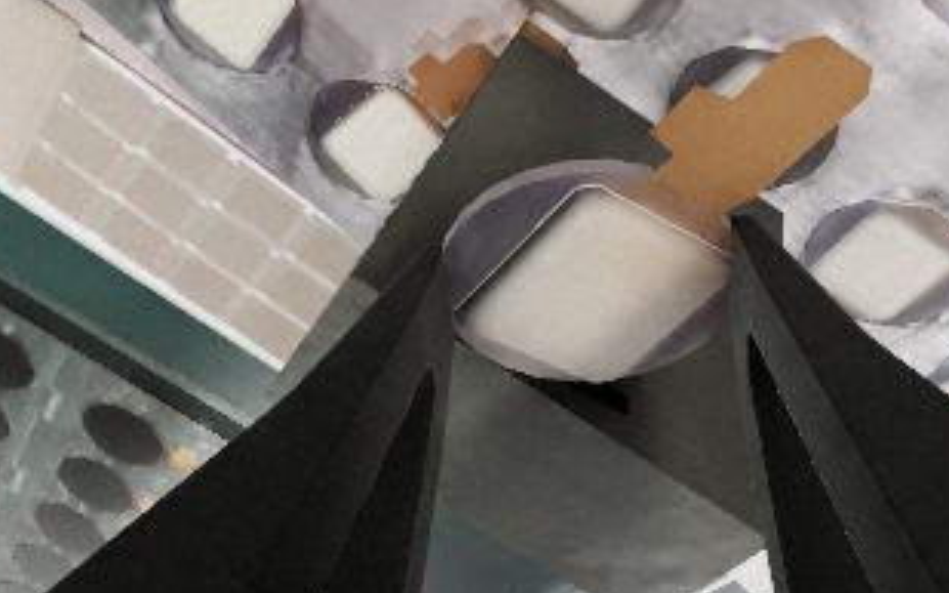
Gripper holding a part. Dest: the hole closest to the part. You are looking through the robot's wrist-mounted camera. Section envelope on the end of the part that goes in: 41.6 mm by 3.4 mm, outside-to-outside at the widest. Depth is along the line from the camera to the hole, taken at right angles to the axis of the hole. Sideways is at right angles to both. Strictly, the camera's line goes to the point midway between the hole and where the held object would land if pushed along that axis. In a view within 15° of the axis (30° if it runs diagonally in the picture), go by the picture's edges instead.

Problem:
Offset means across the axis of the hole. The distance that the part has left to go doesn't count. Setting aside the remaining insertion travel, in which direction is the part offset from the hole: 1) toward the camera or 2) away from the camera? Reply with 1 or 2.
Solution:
1
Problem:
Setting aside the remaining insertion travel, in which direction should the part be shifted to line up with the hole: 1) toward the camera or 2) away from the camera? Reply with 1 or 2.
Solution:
2
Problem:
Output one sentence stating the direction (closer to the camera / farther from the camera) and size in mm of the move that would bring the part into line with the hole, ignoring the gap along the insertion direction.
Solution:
Move it 12 mm farther from the camera.
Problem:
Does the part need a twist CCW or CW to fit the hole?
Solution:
It needs a 14.2° twist CW.
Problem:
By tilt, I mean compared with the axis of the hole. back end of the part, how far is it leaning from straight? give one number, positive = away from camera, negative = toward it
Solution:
+3.5°
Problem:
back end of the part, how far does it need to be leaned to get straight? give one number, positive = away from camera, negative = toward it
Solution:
-3.5°
